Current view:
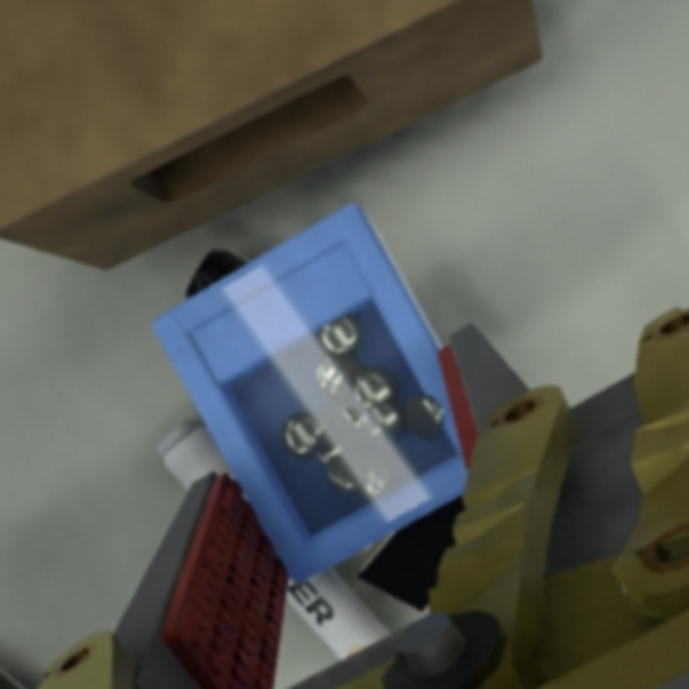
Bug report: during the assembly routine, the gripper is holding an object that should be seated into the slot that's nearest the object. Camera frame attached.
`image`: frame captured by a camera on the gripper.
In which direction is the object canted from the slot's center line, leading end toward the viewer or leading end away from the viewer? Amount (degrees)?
0 deg

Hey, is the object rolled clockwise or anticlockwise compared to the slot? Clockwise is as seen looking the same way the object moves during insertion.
clockwise

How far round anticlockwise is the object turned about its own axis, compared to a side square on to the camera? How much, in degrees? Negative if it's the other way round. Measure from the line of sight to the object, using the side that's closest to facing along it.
+9

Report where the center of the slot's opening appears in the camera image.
(251,143)

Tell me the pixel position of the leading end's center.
(262,267)

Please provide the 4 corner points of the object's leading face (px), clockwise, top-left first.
(146,320), (354,197), (370,216), (179,329)

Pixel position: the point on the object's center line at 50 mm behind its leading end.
(393,506)

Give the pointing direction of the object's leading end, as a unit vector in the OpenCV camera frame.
[-0.48, -0.88, 0.02]

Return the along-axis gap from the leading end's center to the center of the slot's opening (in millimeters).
22.1 mm

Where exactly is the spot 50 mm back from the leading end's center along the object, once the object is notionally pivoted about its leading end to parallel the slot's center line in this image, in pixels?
(367,519)

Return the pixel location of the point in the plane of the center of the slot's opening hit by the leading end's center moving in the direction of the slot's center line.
(216,156)

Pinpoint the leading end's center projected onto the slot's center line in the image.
(297,253)
